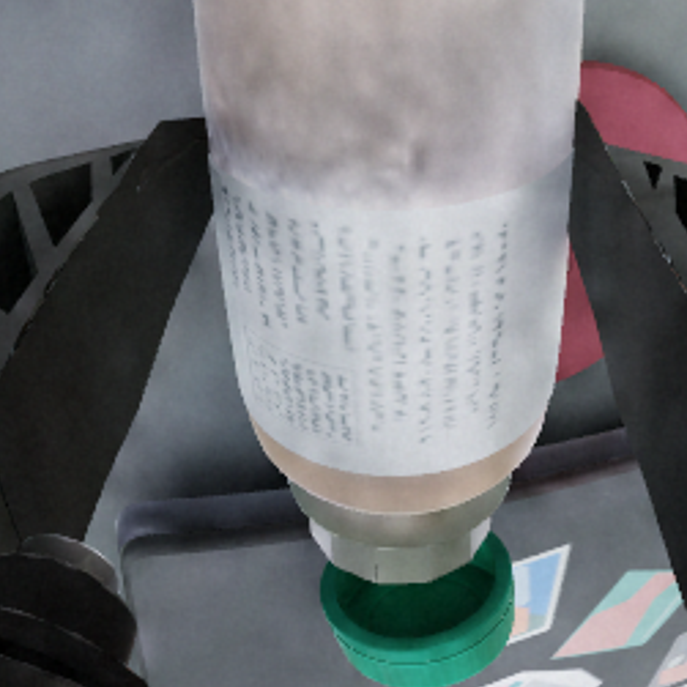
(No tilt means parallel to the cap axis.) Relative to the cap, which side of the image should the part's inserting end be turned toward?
Right

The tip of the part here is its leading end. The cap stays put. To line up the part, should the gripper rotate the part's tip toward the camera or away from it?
Rotate the tip 5° toward the camera.

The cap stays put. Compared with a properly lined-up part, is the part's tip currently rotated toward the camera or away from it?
The tip is rotated 5° away from the camera.
